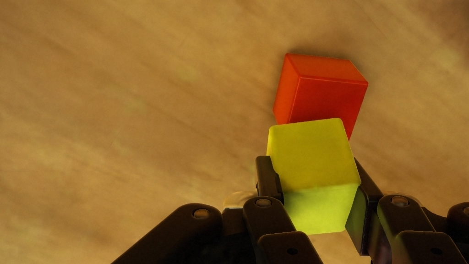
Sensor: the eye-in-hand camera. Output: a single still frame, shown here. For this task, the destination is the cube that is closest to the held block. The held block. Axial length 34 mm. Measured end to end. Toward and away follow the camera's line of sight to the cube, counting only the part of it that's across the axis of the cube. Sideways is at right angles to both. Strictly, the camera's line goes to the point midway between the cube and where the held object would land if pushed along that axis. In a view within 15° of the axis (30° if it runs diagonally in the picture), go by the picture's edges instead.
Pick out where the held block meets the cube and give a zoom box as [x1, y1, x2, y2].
[180, 4, 440, 264]
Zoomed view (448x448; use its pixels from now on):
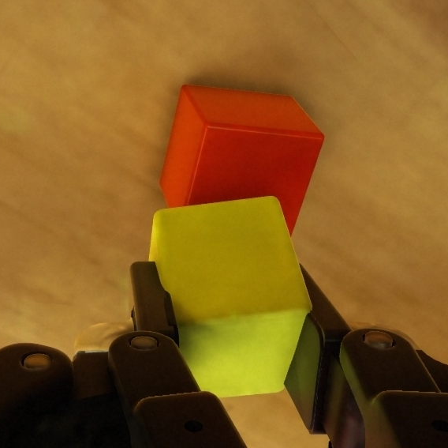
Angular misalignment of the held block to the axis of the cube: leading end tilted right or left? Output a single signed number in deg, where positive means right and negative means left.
10
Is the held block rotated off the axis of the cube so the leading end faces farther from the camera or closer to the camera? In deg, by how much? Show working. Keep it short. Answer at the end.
Leading end at (208, 244)
30 mm back along its center line: (227, 344)
If it were straight, that would be at (243, 322)
The difference has a component of 15.4 px farther from the camera
At about 3.58 px/mm, that's 15.4 / 3.58 = 4.3 mm
Its back end leans asin(4.3 / 30) = 8° that way, so its leading end points closer to the camera
Answer: closer, 8°
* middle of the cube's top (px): (250, 186)
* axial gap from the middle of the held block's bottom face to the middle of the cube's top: 18.8 mm
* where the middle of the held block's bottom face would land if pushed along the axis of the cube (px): (190, 205)
